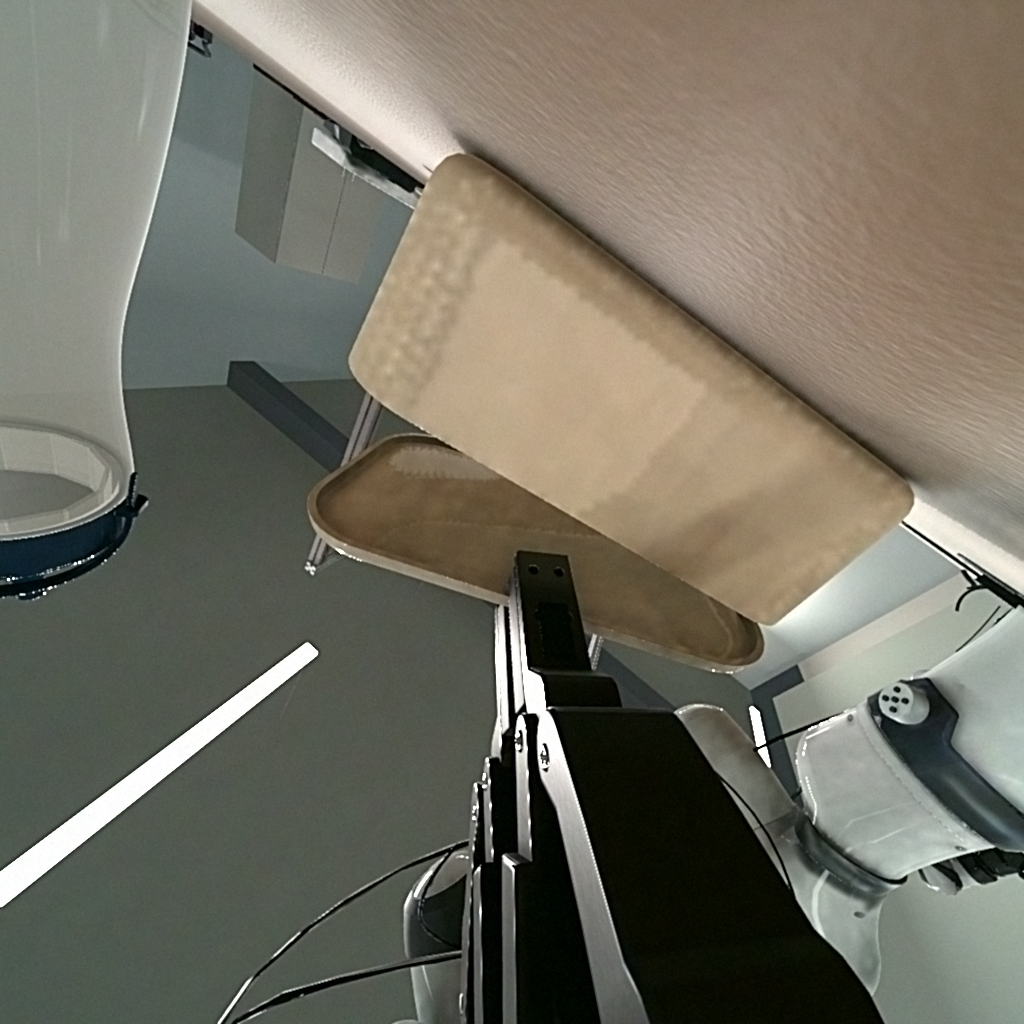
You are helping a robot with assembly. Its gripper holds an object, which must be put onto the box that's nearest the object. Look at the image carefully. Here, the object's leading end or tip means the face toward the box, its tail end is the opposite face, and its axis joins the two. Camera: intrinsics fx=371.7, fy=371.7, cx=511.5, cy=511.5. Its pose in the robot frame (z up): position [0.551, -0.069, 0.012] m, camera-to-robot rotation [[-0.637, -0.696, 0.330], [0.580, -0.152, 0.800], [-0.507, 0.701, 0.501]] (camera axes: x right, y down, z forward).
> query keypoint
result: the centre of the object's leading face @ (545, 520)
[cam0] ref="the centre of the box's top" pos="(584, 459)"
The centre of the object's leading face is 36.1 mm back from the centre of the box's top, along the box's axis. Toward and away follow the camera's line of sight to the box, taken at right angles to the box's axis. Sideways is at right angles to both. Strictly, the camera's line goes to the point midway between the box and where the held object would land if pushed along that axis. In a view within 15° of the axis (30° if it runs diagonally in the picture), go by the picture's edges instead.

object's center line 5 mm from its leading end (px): (542, 528)
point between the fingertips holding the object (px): (529, 591)
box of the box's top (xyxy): [354, 331, 776, 624]
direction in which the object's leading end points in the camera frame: [0.28, -0.82, -0.50]
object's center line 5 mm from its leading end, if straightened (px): (540, 526)
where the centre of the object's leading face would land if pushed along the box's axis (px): (589, 464)

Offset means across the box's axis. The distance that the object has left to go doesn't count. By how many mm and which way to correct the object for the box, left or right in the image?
3.5 mm left

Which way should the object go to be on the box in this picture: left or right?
left

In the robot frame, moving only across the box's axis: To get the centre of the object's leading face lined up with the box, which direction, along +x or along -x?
+x

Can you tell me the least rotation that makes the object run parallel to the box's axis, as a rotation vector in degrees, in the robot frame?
[6, 13, 0]

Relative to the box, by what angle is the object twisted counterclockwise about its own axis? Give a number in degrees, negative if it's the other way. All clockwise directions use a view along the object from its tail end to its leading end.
3

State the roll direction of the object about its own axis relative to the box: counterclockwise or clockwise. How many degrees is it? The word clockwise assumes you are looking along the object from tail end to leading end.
counterclockwise, 3°

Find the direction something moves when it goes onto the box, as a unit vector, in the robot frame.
[0.00, 0.00, -1.00]

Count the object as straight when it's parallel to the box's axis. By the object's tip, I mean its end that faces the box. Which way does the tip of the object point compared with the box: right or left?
Left

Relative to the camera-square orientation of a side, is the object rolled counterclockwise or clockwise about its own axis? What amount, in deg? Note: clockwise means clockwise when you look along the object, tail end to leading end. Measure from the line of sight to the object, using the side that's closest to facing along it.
clockwise, 8°

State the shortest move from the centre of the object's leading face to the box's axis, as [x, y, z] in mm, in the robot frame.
[3.9, 0.6, 0.0]
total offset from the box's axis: 3.9 mm
